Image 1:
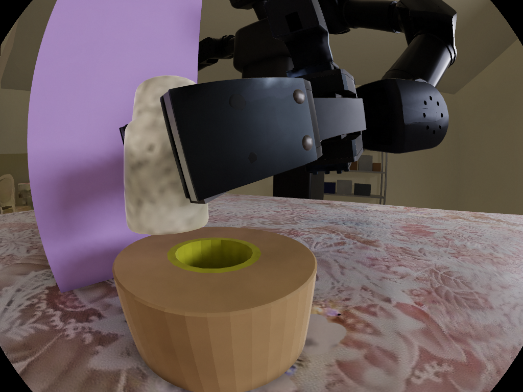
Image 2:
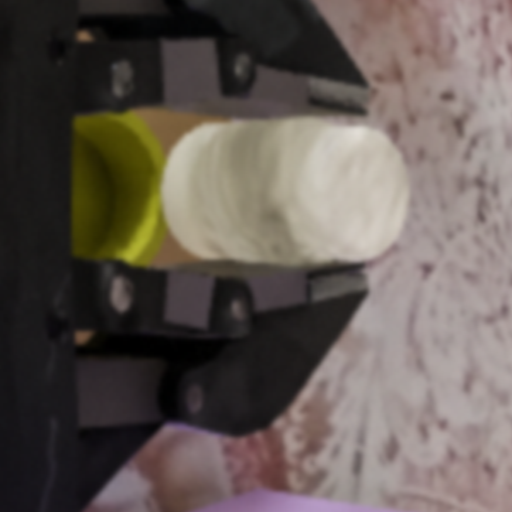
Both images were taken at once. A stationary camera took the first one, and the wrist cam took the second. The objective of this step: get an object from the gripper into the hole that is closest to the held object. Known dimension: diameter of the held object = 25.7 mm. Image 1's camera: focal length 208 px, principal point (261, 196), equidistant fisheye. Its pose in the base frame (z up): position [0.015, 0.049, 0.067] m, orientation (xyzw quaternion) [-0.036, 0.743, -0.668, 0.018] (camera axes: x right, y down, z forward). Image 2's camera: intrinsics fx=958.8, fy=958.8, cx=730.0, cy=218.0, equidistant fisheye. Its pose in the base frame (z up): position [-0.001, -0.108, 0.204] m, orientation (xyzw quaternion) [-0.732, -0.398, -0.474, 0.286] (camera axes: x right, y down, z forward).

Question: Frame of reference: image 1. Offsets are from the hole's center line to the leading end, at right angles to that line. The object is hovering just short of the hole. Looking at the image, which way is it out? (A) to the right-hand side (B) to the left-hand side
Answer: B

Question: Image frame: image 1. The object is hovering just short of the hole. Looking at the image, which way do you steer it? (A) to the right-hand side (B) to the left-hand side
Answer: A

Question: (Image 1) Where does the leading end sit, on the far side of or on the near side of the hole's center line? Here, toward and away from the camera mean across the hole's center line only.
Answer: near side

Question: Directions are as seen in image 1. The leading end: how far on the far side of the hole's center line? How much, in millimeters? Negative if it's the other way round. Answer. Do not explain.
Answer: -10.6

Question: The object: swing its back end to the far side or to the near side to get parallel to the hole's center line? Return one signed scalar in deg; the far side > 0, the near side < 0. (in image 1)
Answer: -3

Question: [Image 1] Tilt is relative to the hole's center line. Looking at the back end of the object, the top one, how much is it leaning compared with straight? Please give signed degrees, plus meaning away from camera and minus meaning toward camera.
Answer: +3°
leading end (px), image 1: (168, 226)
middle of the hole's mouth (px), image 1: (213, 251)
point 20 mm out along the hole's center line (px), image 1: (212, 199)
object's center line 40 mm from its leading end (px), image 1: (167, 100)
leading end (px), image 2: (212, 191)
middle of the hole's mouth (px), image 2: (98, 193)
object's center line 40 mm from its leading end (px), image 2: (351, 193)
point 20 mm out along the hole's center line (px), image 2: (151, 186)
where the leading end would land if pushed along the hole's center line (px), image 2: (175, 195)
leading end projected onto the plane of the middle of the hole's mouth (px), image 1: (172, 265)
